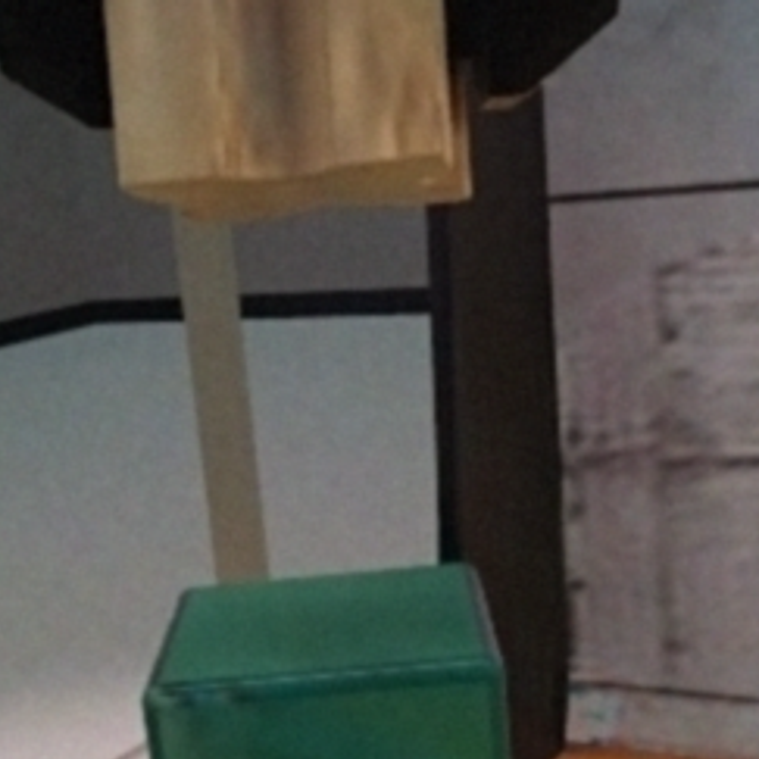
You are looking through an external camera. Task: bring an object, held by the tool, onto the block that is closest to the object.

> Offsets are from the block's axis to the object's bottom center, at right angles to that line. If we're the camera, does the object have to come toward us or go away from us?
away from us

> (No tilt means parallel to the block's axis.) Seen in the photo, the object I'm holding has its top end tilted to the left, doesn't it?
No

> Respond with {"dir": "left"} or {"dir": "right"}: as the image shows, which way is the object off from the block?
{"dir": "right"}

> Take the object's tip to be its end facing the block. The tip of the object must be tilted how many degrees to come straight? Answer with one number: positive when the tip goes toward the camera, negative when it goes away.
-10°

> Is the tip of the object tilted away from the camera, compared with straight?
No
